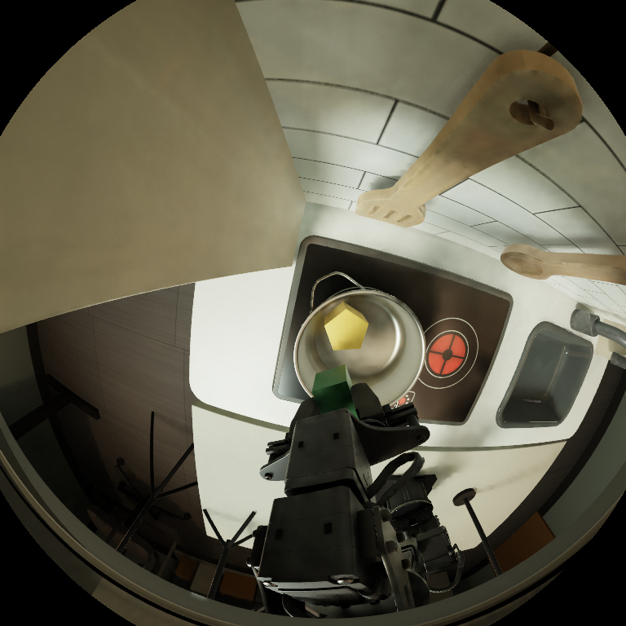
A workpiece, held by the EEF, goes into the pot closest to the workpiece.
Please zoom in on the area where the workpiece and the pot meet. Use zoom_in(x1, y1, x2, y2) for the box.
zoom_in(190, 230, 510, 550)
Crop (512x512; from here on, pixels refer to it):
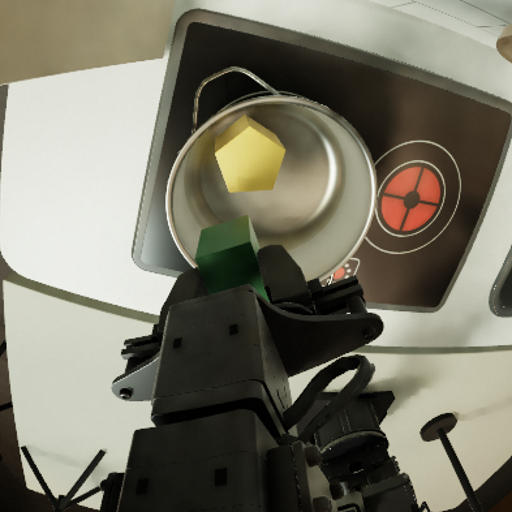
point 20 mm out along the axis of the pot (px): (280,220)
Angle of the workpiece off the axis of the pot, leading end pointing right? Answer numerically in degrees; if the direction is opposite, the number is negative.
1
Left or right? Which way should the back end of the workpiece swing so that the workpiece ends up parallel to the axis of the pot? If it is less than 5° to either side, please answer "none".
none
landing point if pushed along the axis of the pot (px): (235,242)
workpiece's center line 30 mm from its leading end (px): (236,280)
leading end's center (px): (236,253)
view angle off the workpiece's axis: 25°
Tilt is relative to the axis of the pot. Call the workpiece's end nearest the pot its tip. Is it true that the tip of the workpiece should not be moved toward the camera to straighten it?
No
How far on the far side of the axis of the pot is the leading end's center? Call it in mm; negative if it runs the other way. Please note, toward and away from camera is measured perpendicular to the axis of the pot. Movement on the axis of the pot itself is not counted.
17
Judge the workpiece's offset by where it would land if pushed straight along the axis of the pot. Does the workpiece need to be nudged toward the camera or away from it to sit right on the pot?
Toward it
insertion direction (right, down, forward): [0.05, -0.21, 0.98]
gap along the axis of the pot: 13 mm
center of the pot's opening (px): (275,205)
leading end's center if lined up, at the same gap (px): (278,215)
